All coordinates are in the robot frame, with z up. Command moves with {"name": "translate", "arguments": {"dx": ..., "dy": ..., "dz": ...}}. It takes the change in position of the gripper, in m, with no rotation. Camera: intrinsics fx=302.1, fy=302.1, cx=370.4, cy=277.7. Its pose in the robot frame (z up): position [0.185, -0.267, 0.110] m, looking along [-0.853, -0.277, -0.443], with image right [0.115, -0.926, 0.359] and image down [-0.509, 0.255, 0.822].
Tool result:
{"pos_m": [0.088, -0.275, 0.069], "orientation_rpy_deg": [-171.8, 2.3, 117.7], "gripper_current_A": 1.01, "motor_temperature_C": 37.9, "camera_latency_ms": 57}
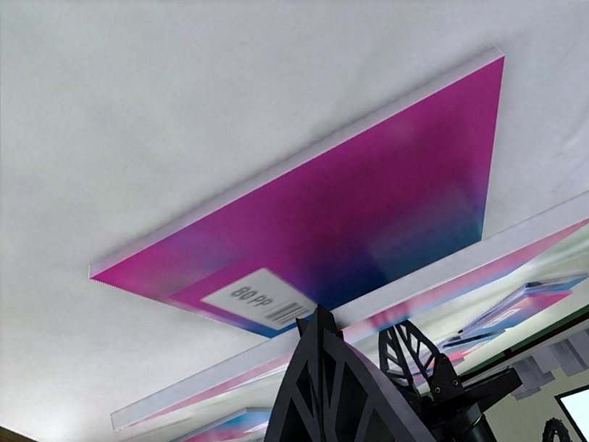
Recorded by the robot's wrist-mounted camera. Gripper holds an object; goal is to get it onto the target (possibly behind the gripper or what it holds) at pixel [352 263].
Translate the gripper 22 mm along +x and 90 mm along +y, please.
{"name": "translate", "arguments": {"dx": 0.022, "dy": 0.090, "dz": 0.000}}
